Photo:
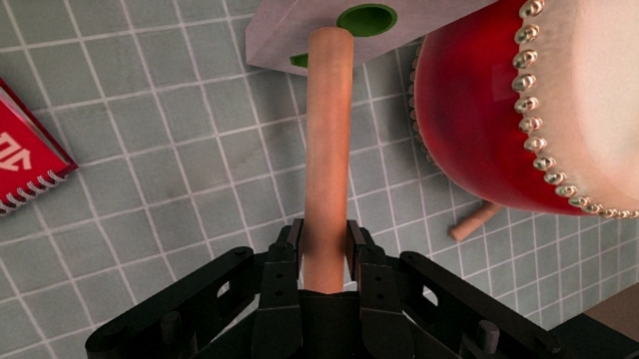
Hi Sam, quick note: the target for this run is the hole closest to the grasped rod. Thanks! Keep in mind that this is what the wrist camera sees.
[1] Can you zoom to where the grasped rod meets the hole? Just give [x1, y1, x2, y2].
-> [230, 0, 470, 240]
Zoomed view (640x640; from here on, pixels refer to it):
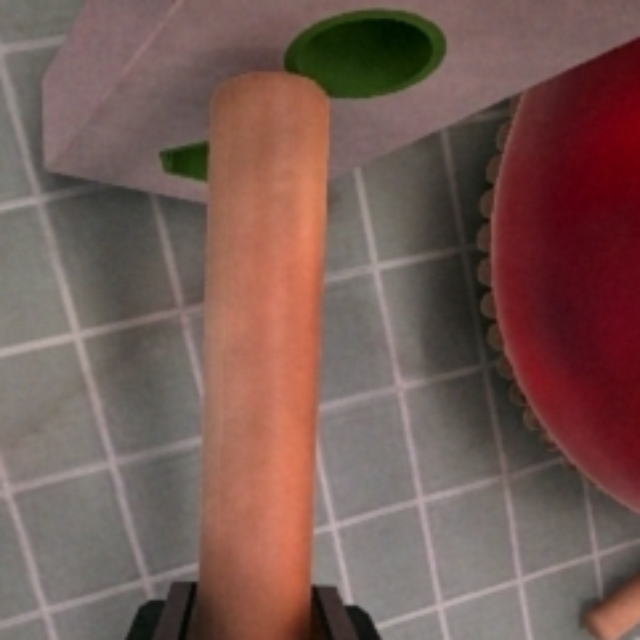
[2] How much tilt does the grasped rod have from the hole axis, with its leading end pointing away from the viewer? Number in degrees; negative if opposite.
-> -5
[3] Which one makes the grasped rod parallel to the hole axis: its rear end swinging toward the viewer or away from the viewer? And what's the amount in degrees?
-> 5 degrees toward
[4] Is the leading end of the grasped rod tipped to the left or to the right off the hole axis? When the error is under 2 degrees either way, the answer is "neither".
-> neither
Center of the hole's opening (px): (363, 59)
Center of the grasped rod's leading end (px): (270, 92)
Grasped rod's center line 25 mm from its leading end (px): (266, 220)
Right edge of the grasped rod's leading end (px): (327, 90)
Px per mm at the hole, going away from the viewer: 2.7
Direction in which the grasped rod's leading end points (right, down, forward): [0.02, -0.98, -0.21]
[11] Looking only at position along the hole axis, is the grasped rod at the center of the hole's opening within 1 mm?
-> No
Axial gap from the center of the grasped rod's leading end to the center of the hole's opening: 6.2 mm
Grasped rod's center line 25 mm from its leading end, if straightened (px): (267, 218)
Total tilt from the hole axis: 5 degrees
